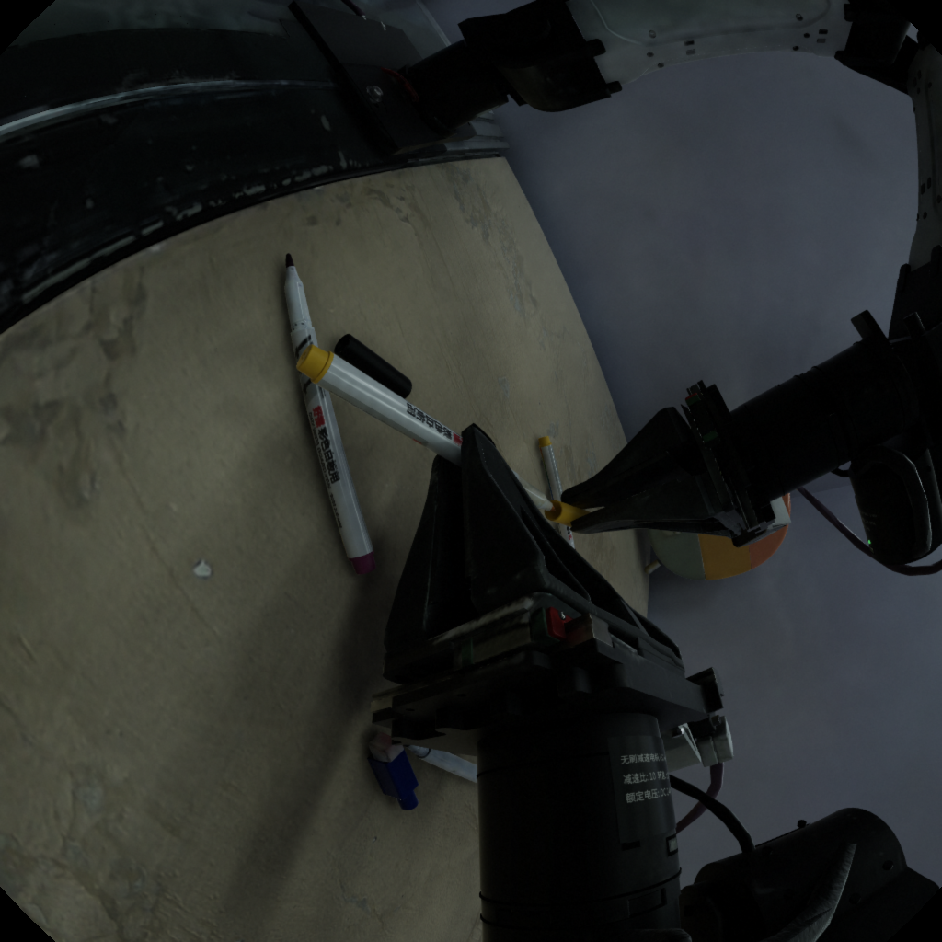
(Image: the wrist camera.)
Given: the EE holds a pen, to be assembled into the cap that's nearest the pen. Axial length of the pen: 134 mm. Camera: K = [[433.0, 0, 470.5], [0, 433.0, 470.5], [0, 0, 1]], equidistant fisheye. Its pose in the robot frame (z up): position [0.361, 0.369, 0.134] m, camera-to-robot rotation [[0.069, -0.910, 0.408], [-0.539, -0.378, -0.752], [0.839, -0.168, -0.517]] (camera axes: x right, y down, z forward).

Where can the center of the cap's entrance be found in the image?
[553, 510]
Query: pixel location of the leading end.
[554, 509]
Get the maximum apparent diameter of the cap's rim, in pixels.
18
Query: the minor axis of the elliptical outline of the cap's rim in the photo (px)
15
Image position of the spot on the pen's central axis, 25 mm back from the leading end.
[523, 490]
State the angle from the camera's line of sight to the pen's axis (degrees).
39
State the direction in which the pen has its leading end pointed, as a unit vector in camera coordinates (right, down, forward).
[0.67, 0.40, 0.62]
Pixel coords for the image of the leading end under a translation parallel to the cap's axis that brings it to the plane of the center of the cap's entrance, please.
[566, 514]
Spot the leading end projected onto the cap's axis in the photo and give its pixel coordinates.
[540, 505]
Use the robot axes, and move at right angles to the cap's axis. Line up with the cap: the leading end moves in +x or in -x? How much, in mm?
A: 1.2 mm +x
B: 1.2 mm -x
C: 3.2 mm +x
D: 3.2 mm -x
C
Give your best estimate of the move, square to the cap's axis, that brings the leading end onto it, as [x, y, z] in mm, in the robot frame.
[3.2, -0.4, -7.6]
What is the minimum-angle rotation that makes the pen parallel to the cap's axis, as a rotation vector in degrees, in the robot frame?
[4, 2, 11]
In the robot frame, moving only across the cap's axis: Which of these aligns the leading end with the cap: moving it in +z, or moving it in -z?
-z
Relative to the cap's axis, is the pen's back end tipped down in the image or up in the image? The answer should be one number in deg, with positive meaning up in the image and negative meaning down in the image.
8
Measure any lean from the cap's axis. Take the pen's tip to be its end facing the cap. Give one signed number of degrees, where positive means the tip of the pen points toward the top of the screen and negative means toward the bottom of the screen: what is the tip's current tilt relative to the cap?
-8
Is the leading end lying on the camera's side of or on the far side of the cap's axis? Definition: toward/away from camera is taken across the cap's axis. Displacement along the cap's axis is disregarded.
camera's side
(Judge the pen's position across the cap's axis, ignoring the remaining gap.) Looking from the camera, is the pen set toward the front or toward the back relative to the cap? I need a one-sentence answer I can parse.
It is set toward the front.
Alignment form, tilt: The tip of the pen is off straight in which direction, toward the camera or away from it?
The tip is off straight by 8° toward the camera.
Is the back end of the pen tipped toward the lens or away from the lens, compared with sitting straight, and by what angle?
Away from the lens, 8°
